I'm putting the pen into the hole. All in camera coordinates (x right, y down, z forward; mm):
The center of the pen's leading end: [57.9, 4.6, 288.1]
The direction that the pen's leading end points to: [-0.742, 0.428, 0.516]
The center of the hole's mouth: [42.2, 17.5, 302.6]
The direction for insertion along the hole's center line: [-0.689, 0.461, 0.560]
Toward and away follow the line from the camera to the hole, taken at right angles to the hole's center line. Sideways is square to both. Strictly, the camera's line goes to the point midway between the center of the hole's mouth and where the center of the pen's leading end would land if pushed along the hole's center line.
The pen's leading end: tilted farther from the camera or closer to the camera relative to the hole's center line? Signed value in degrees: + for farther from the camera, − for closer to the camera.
-3.3

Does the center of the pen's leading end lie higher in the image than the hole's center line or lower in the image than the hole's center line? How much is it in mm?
2 mm higher

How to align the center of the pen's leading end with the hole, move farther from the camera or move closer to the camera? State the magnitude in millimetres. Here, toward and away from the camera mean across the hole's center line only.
1 mm farther

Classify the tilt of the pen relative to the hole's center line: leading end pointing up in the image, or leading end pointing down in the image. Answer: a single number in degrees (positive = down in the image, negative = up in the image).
-2.8
